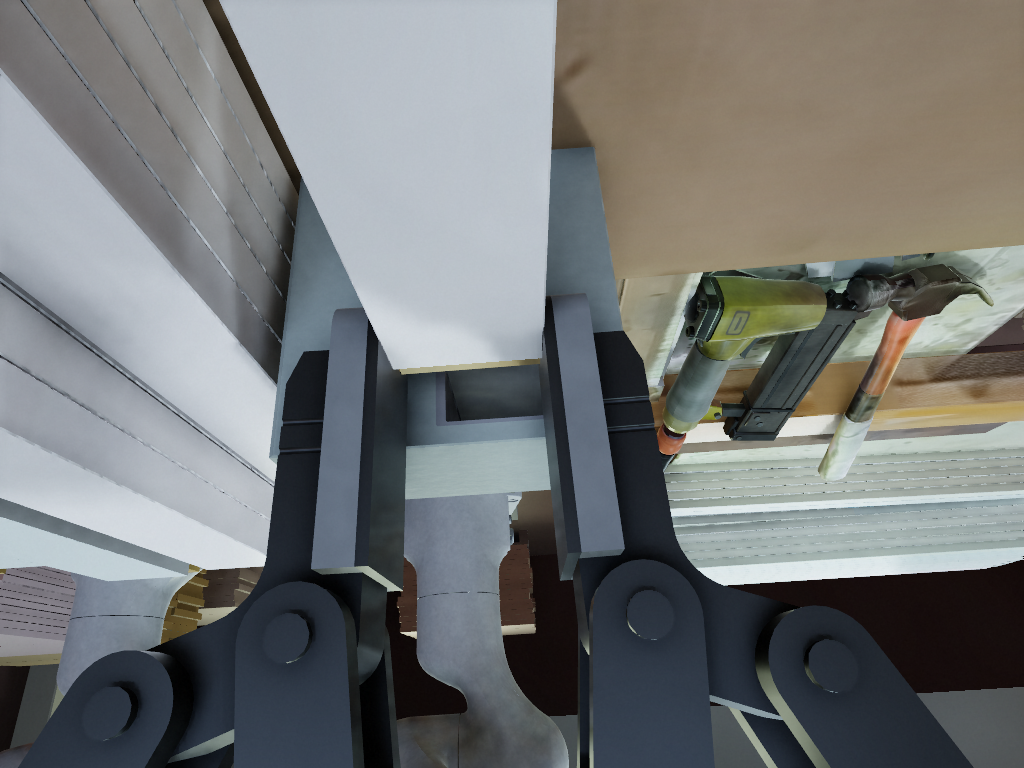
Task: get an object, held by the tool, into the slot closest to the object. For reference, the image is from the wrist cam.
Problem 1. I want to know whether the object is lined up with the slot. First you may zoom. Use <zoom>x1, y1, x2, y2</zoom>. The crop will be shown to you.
<zoom>240, 0, 790, 550</zoom>
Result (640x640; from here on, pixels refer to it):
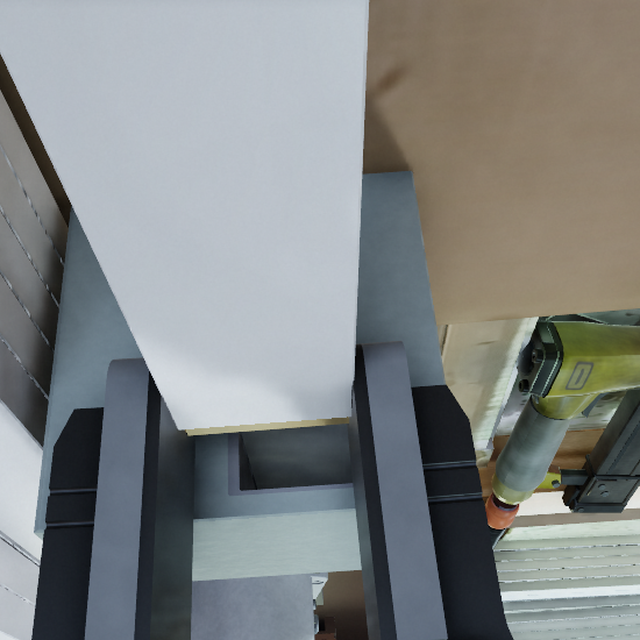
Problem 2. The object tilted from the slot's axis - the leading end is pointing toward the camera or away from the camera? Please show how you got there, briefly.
Leading end at (267, 414)
50 mm back along its center line: (210, 125)
If it were straight, that would be at (204, 111)
The difference has a component of 14.1 px toward the camera
At about 9.09 px/mm, that's 14.1 / 9.09 = 1.6 mm
Its tail end leans asin(1.6 / 50) = 2° that way, so its leading end points away from the camera
=> away
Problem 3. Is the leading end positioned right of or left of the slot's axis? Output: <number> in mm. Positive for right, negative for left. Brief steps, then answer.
Leading end at (267, 414), slot at (317, 454)
Gap along the axis ≈ 8.4 mm
Pushed straight in, it lands at (273, 441)
Its miss has a component of 42.0 px left
Scale that way ≈ 6.74 px/mm
Offset = 42.0 / 6.74 = 6.2 mm
=> -6.2
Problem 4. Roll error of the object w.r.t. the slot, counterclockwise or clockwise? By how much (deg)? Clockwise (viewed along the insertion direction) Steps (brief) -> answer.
Across its leading end, its midline runs from (186, 421) to (349, 408)
Matched to the slot, that would run from (186, 420) to (349, 409)
So it's rolled about 1° counterclockwise
=> counterclockwise, 1 degree
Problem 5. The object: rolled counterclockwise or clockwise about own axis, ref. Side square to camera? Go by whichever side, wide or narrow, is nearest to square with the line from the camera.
clockwise
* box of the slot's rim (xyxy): [238, 419, 400, 490]
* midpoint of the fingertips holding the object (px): (265, 430)
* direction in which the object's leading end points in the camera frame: [0.03, 0.40, 0.91]
